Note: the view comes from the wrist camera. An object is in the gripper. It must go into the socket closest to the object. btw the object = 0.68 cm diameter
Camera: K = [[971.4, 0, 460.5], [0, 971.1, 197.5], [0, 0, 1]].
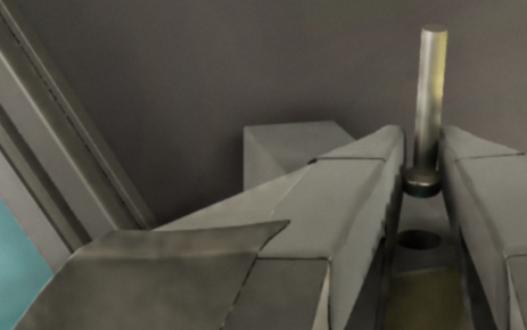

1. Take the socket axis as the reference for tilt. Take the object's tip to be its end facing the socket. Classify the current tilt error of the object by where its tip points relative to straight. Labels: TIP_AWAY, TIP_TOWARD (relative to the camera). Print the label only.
TIP_AWAY

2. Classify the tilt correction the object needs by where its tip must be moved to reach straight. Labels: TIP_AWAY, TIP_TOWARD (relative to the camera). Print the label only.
TIP_TOWARD

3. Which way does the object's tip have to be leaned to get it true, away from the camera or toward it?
Toward

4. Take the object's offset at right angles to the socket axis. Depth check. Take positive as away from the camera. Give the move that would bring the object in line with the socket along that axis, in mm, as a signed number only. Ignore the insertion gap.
+2.7
